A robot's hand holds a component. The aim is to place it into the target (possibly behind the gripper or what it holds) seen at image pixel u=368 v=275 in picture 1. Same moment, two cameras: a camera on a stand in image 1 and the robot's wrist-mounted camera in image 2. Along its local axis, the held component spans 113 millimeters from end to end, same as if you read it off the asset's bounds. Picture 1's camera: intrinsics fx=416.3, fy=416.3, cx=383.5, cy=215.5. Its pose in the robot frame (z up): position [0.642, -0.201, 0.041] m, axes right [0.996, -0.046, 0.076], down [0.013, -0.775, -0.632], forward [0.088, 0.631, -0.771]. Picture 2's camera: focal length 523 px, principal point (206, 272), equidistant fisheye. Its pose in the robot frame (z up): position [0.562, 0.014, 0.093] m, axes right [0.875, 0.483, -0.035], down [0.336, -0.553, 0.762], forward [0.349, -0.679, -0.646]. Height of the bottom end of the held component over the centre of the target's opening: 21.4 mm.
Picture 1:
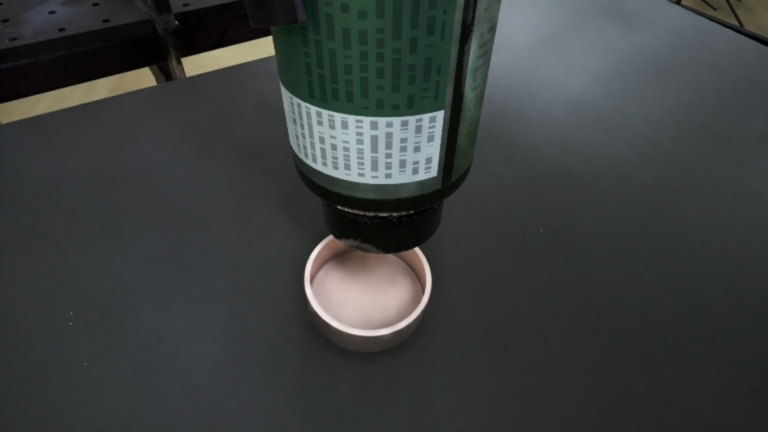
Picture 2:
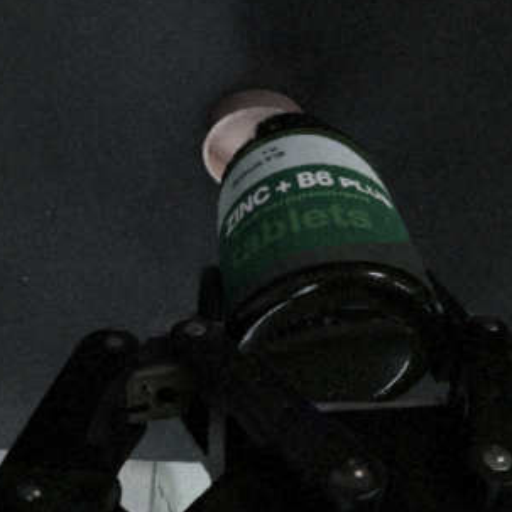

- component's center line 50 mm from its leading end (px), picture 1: (383, 96)
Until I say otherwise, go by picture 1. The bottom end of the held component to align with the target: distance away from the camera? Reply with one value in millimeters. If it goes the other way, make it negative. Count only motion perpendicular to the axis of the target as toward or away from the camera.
-18
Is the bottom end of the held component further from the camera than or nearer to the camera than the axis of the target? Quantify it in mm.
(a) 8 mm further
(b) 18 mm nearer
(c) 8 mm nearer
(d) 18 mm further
d
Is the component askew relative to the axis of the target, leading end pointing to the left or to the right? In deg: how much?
right, 5°
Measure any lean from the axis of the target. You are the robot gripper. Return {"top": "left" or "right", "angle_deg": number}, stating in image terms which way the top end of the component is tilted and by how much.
{"top": "left", "angle_deg": 5}
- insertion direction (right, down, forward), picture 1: [-0.08, 0.63, 0.77]
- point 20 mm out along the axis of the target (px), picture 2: (260, 180)
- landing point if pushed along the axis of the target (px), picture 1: (379, 242)
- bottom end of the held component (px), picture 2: (291, 161)
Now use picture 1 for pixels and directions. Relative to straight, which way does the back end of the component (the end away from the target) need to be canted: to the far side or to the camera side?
Camera side
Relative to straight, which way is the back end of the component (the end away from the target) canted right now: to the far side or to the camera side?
Far side
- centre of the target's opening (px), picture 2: (258, 154)
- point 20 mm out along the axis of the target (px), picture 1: (371, 247)
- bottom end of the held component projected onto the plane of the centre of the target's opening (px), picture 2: (287, 134)
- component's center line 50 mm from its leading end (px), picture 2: (307, 228)
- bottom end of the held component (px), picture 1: (382, 211)
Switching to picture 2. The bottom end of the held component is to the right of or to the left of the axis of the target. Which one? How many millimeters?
right, 15 mm
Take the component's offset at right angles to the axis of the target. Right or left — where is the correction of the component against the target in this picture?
Left
